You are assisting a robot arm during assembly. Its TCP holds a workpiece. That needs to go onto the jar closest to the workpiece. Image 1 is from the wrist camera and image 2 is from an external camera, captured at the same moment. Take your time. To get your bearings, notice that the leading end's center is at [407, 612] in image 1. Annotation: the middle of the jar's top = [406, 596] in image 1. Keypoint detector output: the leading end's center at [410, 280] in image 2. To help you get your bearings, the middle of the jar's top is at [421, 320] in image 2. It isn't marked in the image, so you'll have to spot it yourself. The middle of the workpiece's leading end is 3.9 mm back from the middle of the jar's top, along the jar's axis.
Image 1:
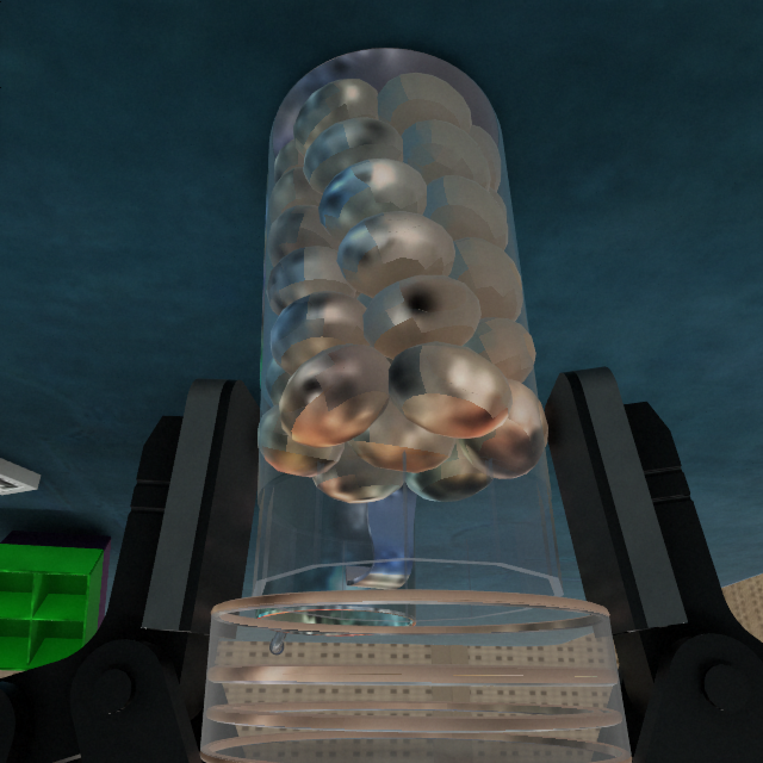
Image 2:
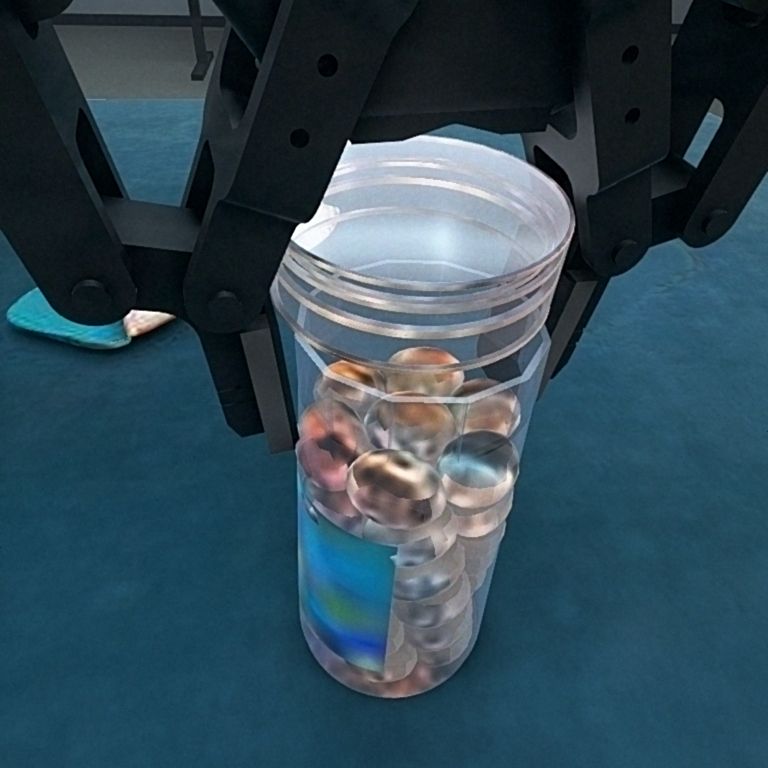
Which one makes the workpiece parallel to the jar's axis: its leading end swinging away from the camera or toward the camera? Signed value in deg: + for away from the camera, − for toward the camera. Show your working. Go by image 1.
Leading end at [407, 612]
10 mm back along its center line: [408, 689]
If it were straight, that would be at [409, 689]
The difference has a component of 0.4 px away from the camera
At about 0.55 px/mm, that's 0.4 / 0.55 = 0.7 mm
Its tail end leans asin(0.7 / 10) = 4° that way, so its leading end points toward the camera
Final answer: +4

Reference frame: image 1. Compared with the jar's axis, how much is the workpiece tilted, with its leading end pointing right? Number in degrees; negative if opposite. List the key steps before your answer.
Leading end at [407, 612]
10 mm back along its center line: [408, 689]
If it were straight, that would be at [409, 689]
The difference has a component of 1.0 px left
At about 7.32 px/mm, that's 1.0 / 7.32 = 0.1 mm
Its tail end leans asin(0.1 / 10) = 1° that way, so its leading end points right
Final answer: +1

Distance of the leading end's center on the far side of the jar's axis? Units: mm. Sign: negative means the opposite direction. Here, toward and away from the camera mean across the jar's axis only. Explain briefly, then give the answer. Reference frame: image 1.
Image 1: leading end at [407, 612], jar at [406, 596]
Image 2: leading end at [410, 280], jar at [421, 320]
Let g be the gap along the axis, d the offset away from image 1's camera, and s the offset to the right in image 1
s ≈ 0.1 mm
In image 1 it looks 2.2 mm out along the axis: 0.98 g + 0.19 d = 2.2
In image 2 it looks 7.7 mm out along the axis: 0.83 g - 0.52 d + 0.2 s = 7.7
Solving: g = 3.9 mm, d = -8.5 mm
Final answer: -8.5

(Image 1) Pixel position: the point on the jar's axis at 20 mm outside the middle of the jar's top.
[409, 740]

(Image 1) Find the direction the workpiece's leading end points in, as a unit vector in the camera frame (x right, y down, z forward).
[0.01, -0.91, 0.41]

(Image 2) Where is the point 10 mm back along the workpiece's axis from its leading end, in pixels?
[414, 235]

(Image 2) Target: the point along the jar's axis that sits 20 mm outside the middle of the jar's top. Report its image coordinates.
[430, 222]

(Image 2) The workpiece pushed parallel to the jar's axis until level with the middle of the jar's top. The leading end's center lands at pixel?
[408, 296]

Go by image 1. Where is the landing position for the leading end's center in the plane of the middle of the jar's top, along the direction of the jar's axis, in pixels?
[407, 584]
